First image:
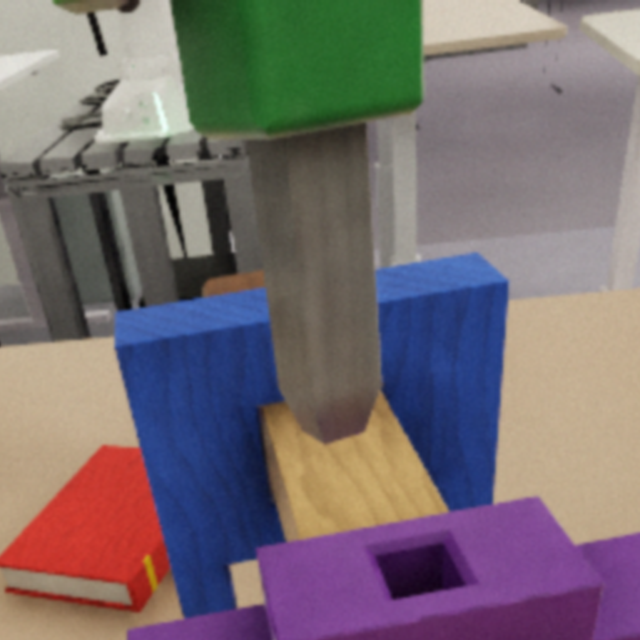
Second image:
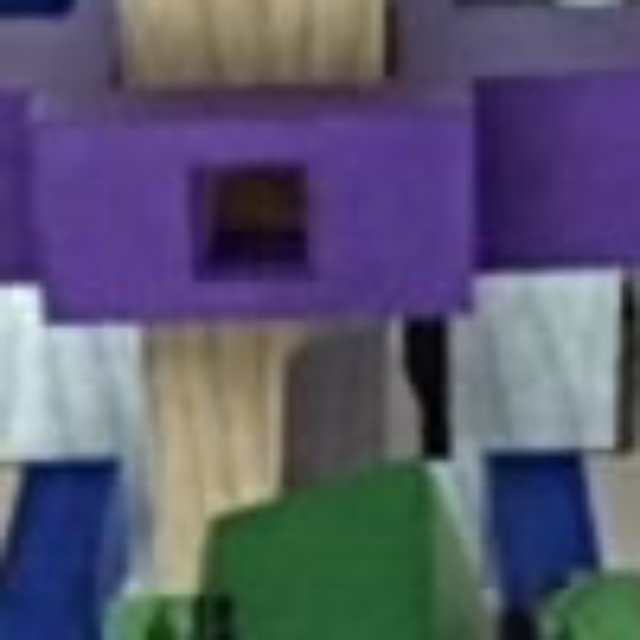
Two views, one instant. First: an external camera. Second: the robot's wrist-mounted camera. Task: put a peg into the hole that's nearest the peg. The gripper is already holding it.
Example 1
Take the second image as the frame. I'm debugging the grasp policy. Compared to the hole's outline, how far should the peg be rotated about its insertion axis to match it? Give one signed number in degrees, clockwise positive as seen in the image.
19°

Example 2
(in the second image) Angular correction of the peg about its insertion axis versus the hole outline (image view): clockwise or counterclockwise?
clockwise

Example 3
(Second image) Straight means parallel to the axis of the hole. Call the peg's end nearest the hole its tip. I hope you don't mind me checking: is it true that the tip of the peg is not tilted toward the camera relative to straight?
No

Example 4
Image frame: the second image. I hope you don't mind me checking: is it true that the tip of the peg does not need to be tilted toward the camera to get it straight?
Yes

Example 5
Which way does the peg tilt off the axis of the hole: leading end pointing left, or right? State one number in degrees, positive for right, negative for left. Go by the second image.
0

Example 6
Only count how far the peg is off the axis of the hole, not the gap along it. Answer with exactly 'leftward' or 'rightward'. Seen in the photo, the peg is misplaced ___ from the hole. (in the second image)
rightward

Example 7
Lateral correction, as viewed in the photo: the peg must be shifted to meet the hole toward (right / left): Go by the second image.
Left

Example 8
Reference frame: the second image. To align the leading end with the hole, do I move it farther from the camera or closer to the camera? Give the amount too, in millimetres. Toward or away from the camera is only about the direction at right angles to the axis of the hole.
Closer, 4 mm

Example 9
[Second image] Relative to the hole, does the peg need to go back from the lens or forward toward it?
Forward toward the lens, 4 mm.
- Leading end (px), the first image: (333, 432)
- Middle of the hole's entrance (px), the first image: (419, 564)
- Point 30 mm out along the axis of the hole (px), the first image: (419, 304)
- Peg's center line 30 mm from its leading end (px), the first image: (302, 100)
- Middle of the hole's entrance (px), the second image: (253, 221)
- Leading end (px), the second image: (352, 350)
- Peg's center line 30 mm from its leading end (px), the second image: (350, 585)
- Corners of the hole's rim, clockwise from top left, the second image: (193, 168), (308, 165), (312, 272), (198, 275)
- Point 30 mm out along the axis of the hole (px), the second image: (236, 374)
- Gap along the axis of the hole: 16 mm
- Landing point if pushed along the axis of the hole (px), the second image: (352, 270)
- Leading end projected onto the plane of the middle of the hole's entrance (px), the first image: (342, 553)
